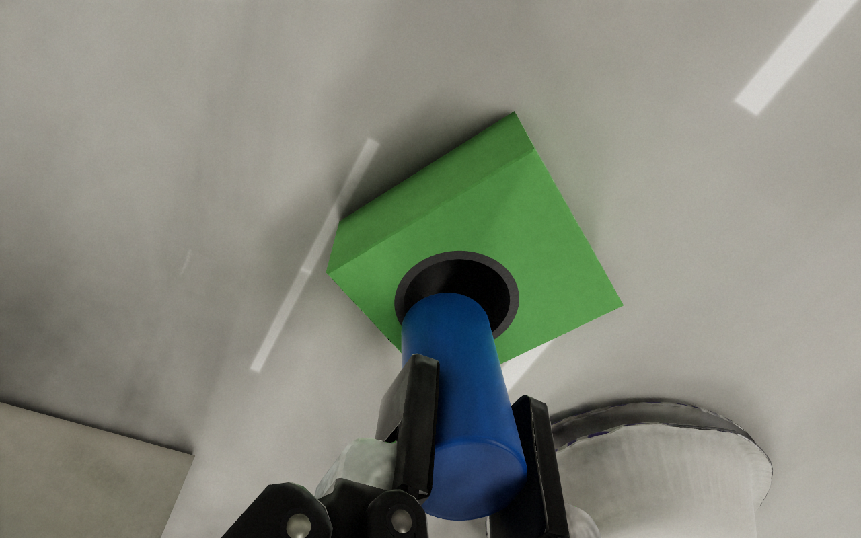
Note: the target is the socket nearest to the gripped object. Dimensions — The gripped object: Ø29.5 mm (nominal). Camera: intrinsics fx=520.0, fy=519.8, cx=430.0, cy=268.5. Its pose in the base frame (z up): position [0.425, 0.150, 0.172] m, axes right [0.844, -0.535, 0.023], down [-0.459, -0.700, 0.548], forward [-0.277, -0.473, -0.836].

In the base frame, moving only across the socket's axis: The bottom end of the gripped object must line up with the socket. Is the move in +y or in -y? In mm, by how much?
+y, 5 mm
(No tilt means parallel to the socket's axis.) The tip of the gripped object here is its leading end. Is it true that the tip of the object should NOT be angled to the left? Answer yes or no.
yes
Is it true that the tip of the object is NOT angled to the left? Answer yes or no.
no
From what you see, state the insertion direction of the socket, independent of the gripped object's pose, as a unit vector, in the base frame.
[0.00, 0.00, -1.00]
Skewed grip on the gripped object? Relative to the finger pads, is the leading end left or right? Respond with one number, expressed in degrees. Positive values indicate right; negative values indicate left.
-1
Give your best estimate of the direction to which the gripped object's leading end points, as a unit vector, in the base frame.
[-0.06, -0.03, -1.00]
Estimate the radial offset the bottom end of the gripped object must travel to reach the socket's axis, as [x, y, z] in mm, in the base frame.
[7.9, 5.5, 0.0]
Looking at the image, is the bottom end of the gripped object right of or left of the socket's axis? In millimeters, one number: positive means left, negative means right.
5
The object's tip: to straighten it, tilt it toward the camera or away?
Toward, by 3°.
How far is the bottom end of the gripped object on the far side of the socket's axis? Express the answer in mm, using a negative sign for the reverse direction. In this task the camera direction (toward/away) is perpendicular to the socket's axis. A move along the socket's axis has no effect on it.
8
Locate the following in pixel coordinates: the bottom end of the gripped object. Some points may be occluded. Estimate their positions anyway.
(445, 328)
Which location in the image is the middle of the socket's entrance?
(456, 304)
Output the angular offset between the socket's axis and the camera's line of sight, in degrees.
37°
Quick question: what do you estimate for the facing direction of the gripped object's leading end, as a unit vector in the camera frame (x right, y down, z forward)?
[-0.05, -0.50, 0.87]
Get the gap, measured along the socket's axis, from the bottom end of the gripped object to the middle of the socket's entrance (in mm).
2 mm
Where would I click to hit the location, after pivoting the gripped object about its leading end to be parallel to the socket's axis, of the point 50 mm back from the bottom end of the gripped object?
(454, 454)
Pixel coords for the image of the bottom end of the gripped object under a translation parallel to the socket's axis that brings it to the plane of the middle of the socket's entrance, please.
(445, 325)
